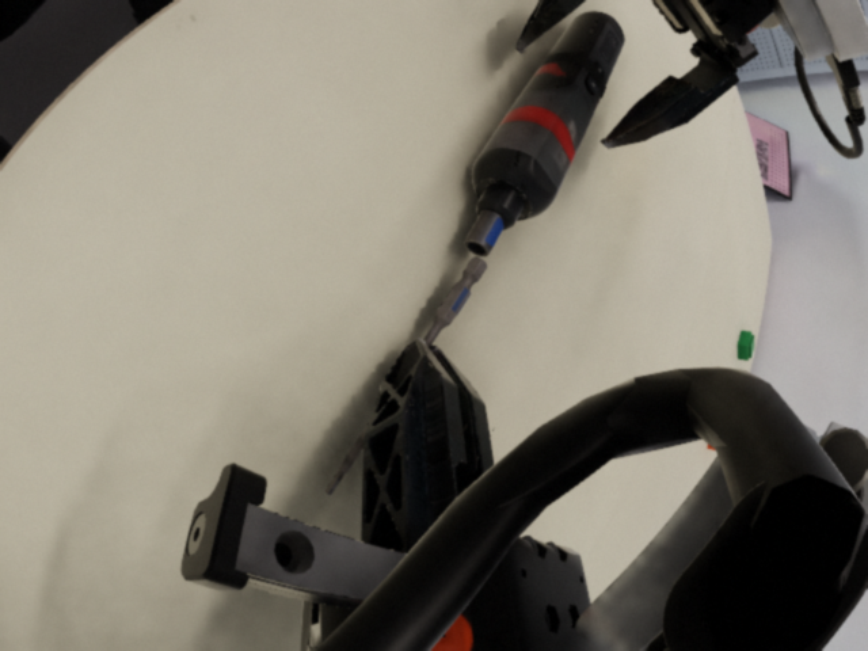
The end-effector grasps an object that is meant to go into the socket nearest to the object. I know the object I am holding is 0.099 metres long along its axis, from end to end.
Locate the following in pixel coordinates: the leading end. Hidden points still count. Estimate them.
(480, 261)

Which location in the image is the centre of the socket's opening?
(476, 248)

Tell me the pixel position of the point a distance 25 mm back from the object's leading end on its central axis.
(443, 318)

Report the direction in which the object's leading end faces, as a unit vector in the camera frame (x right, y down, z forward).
[0.54, -0.83, 0.14]

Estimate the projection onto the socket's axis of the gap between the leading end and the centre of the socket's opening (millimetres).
3.7

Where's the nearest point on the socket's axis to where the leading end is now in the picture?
(471, 256)

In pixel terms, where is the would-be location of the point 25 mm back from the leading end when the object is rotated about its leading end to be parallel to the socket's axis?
(448, 319)

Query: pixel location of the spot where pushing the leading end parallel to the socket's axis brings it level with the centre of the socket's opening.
(485, 252)

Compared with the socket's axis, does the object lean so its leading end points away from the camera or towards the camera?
Towards
